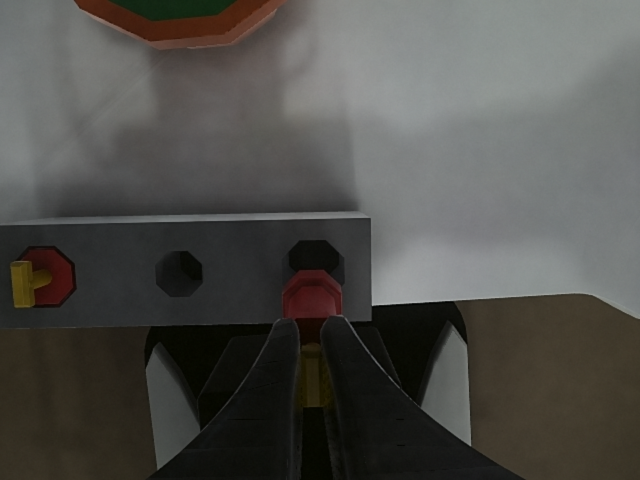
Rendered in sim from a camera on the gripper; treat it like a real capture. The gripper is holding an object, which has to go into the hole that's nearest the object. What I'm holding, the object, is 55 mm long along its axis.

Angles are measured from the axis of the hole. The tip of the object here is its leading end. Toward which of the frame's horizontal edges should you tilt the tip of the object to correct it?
Toward the bottom edge

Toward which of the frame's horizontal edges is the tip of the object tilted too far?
Toward the top edge

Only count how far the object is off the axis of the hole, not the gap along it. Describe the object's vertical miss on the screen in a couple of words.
Too far down

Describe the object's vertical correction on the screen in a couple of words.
Move it up

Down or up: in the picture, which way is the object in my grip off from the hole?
down
